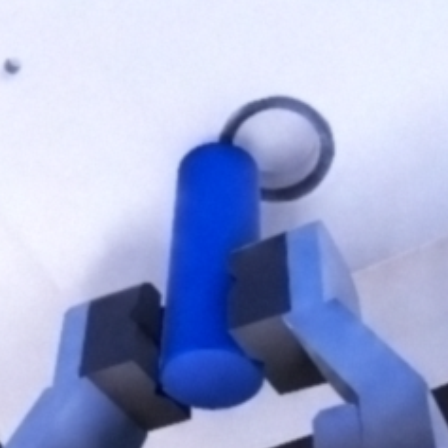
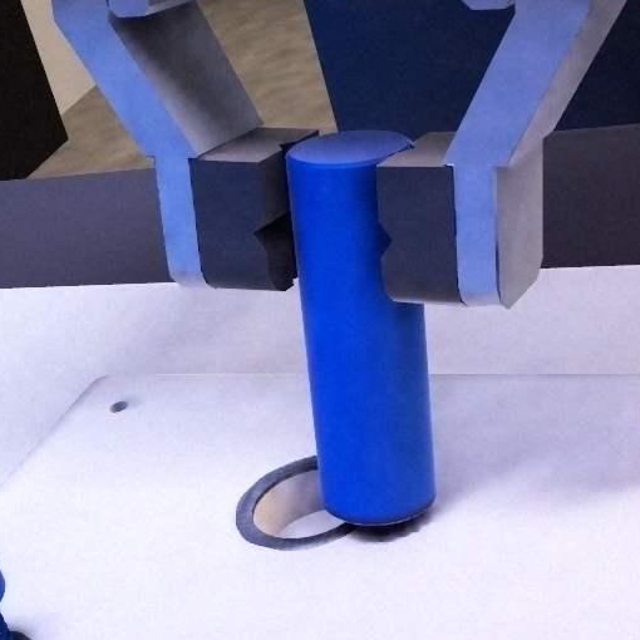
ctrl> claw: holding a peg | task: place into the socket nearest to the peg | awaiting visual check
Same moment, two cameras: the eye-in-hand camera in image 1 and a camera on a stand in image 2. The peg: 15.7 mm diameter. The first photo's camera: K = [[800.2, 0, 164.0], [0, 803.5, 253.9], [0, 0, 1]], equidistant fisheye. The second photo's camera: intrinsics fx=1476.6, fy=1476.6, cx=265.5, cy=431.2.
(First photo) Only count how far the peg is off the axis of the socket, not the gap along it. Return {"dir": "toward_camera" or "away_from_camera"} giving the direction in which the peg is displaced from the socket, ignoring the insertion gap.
{"dir": "away_from_camera"}
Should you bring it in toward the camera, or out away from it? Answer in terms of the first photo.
In toward the camera
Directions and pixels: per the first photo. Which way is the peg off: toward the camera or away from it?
Away from the camera, 3 mm.
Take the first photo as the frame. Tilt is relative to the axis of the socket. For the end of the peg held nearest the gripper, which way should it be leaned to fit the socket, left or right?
right
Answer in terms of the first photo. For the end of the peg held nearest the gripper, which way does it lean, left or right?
left
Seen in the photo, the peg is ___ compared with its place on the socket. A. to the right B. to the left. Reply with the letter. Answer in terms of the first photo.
B
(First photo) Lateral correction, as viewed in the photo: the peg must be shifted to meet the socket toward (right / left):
Right
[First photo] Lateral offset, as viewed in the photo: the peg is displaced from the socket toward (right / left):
Left
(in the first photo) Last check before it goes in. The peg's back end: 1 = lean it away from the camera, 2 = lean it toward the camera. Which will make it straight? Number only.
2
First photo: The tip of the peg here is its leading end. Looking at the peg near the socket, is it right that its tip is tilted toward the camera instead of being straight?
Yes
